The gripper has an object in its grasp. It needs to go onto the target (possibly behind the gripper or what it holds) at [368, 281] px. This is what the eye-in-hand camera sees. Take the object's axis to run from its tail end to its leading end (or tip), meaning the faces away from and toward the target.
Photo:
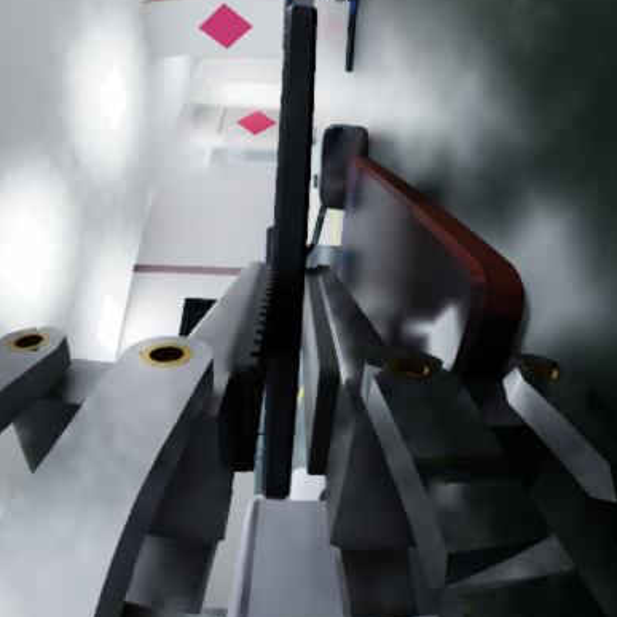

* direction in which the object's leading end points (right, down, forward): [1.00, 0.06, -0.01]
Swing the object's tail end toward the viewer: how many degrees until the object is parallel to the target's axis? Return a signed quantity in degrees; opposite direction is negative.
+1
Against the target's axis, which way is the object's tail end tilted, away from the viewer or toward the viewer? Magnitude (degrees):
away, 1 deg
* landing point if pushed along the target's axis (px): (370, 283)
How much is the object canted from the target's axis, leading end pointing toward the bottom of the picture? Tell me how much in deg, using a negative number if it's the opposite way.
0
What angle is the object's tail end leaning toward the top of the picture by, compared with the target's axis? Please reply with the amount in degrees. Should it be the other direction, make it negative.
0
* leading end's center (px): (299, 278)
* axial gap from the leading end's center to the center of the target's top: 29 mm
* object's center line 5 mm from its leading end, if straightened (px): (286, 278)
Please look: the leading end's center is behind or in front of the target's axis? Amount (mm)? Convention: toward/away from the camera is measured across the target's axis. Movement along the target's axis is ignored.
Hard to tell from this view: somewhere between 12 mm in front and 0 mm. A closer look or another angle would help.
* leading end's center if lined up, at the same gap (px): (298, 276)
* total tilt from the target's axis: 1 deg
